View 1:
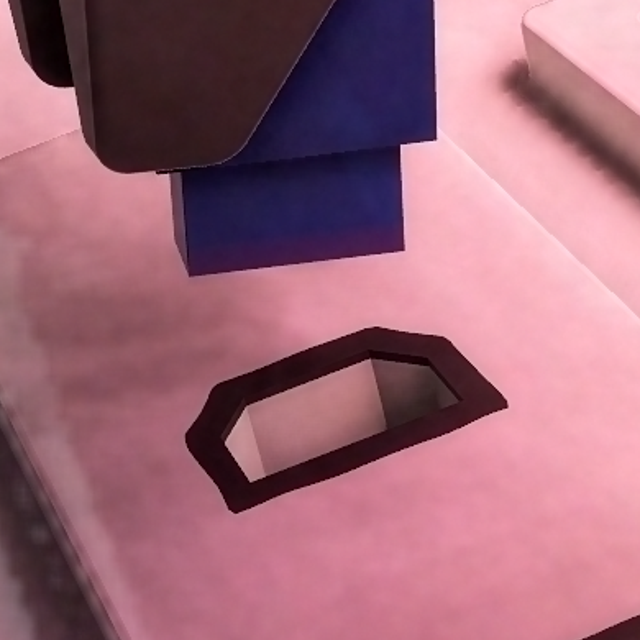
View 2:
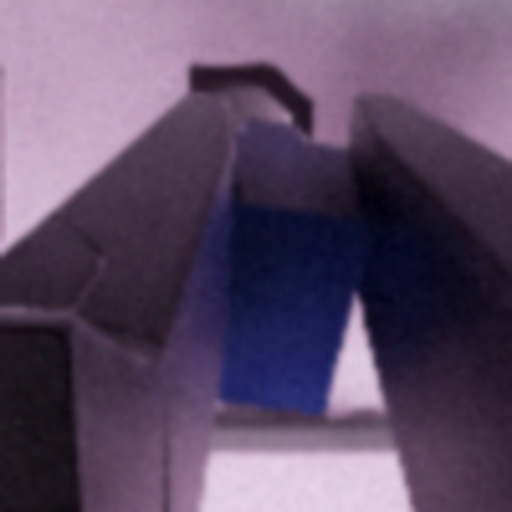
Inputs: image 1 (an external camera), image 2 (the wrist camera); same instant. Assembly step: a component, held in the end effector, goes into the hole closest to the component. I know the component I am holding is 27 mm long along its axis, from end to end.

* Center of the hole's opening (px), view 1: (330, 406)
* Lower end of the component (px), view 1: (284, 239)
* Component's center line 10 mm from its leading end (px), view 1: (278, 127)
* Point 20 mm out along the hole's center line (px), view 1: (280, 208)
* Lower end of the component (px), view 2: (265, 191)
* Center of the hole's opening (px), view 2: (249, 159)
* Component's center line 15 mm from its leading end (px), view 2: (274, 255)
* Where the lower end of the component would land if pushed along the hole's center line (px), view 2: (262, 160)
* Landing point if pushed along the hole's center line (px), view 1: (324, 395)
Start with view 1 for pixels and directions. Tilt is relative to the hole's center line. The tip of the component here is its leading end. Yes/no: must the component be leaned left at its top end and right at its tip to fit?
yes
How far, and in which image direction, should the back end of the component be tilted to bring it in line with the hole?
10° to the left
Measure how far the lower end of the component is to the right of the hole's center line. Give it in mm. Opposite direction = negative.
-0.3
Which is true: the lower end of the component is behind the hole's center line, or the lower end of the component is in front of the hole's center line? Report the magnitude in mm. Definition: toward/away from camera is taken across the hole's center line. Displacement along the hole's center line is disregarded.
1.6 mm behind
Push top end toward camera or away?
toward
